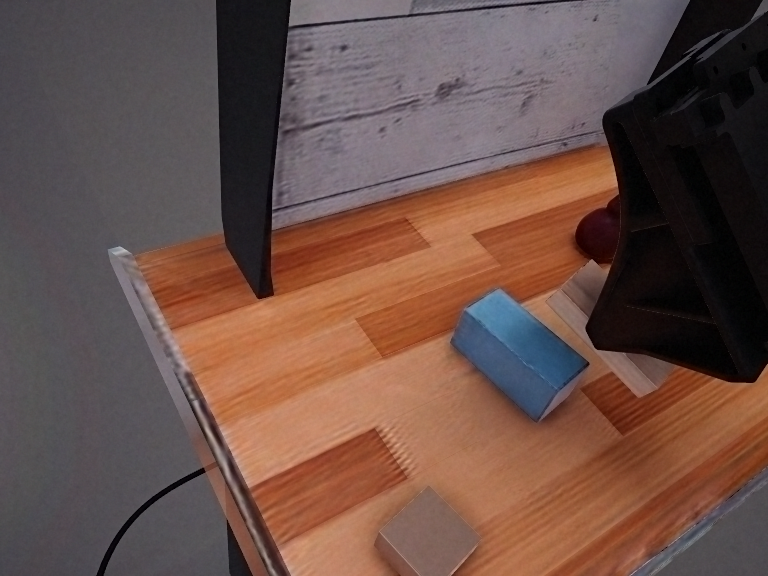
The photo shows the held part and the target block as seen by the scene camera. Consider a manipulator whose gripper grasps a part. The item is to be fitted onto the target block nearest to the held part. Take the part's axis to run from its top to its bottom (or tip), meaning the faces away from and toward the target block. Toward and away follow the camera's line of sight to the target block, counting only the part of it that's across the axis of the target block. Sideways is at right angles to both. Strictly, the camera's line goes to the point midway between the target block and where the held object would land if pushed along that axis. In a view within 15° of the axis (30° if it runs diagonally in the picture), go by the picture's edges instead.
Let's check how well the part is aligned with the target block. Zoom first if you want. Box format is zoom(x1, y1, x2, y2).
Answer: zoom(320, 130, 760, 570)
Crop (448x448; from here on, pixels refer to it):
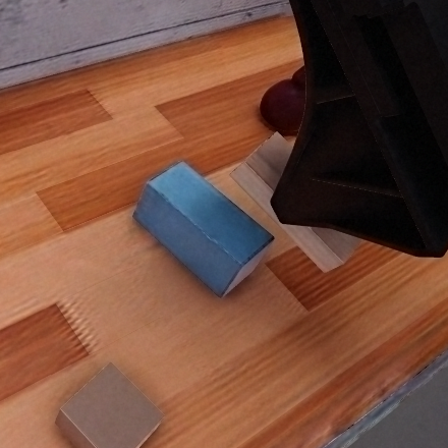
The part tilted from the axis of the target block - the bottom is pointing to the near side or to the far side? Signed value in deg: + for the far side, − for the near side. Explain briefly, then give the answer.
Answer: Bottom at [291, 206]
10 mm back along its center line: [303, 197]
If it were straight, that would be at [300, 192]
The difference has a component of 2.5 px to the near side
At about 1.44 px/mm, that's 2.5 / 1.44 = 1.7 mm
Its top leans asin(1.7 / 10) = 10° that way, so its bottom points to the far side
Answer: +10
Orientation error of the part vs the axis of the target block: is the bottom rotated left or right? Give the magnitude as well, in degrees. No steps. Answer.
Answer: left, 14 degrees
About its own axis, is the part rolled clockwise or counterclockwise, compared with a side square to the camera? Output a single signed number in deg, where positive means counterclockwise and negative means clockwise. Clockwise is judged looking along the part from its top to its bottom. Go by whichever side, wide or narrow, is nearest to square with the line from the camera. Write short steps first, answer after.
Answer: Across its bottom, its midline runs from [244, 159] to [339, 255]
Square to the camera, that would run from [251, 154] to [332, 261]
So it's rolled about 10° counterclockwise
Answer: +10
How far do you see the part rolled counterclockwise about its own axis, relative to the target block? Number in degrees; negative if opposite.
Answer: +6
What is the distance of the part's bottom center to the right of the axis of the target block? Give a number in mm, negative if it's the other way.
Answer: +30.8
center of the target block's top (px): [210, 208]
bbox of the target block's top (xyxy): [145, 158, 277, 266]
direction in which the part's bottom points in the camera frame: [-0.26, 0.44, 0.86]
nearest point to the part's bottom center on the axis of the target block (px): [220, 188]
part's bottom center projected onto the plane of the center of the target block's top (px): [277, 226]
